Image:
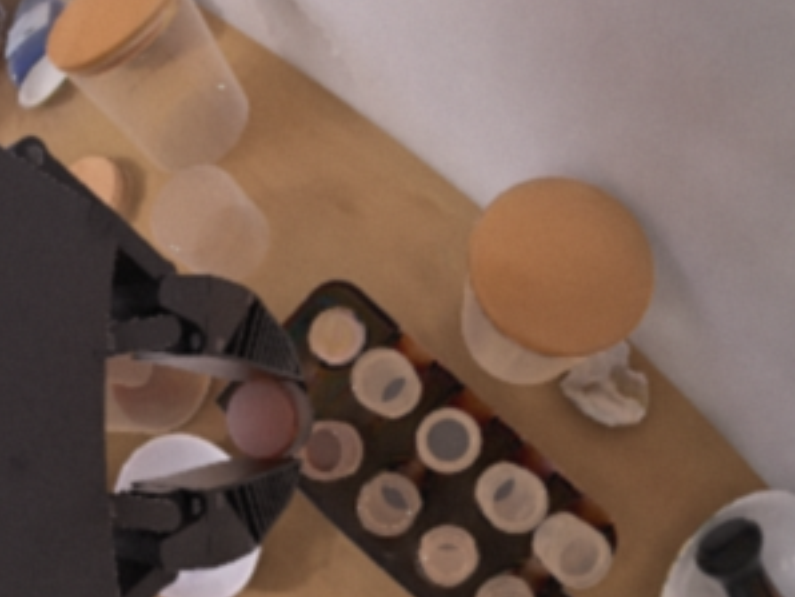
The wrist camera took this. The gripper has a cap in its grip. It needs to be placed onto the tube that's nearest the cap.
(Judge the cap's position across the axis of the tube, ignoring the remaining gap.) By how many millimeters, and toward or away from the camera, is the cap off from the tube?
7 mm away from the camera.
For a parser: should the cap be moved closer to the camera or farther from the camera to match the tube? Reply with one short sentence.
It should be moved closer to the camera.
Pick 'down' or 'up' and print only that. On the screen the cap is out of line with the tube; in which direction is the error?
up
